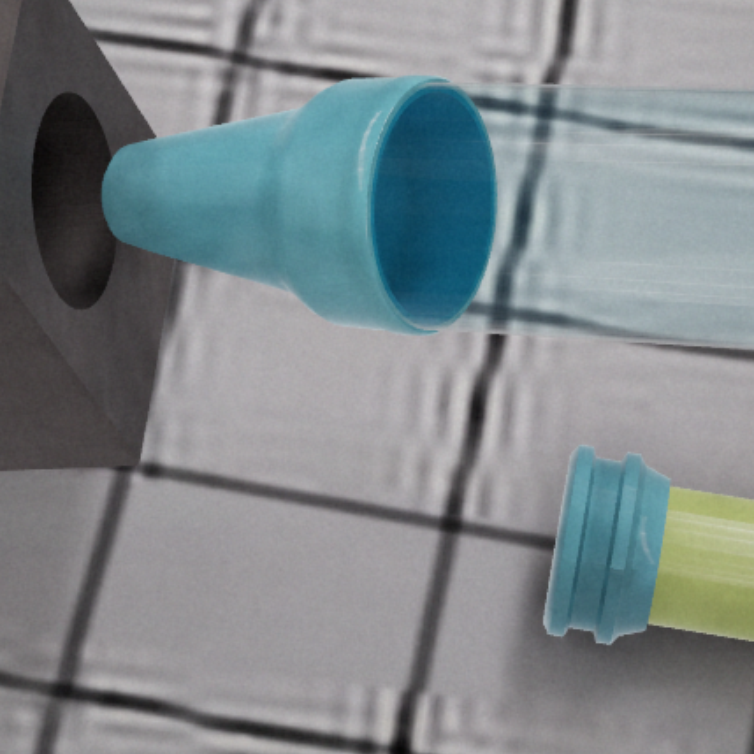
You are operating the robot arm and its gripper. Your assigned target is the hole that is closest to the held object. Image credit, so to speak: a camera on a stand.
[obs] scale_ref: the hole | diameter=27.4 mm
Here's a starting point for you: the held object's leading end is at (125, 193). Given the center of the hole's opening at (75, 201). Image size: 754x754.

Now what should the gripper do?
Tilt the held object's back end 5 deg up in the image and 13 deg farther from the camera, pivoting on its leading end. Shift the held object 1 mm down in the image and 7 mm closer to the camera. Then slide it straight in.

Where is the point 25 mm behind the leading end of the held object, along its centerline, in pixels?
(290, 200)

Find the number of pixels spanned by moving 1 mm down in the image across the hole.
8.0

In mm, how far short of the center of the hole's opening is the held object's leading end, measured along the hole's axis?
4 mm

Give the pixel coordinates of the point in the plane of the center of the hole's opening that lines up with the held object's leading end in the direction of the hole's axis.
(95, 195)

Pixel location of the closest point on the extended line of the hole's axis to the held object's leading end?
(105, 199)

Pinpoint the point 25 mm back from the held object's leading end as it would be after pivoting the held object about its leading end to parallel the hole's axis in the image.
(310, 181)
